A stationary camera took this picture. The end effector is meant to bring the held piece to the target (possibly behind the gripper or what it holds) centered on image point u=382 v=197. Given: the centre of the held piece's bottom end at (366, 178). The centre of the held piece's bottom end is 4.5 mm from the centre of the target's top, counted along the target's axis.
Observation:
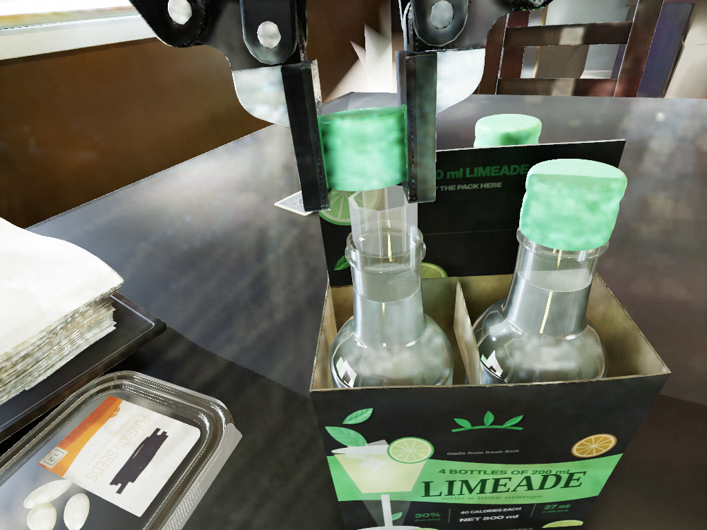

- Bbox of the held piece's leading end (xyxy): [325, 168, 409, 191]
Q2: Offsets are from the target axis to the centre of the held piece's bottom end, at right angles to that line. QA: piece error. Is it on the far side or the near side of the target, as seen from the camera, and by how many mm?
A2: Far side, 4.0 mm
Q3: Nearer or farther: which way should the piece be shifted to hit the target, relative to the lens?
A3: Nearer
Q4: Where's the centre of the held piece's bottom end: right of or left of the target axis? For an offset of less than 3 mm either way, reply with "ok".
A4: Left
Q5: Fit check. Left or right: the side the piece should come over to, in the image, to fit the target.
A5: Right
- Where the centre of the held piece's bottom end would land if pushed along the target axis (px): (368, 192)
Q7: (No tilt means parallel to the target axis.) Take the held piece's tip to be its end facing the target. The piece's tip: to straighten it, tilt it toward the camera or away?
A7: Away, by 7°.
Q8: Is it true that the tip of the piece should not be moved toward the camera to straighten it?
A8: Yes
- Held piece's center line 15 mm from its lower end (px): (362, 126)
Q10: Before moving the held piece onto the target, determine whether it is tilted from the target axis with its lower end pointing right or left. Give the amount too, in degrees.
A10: Right, 1°
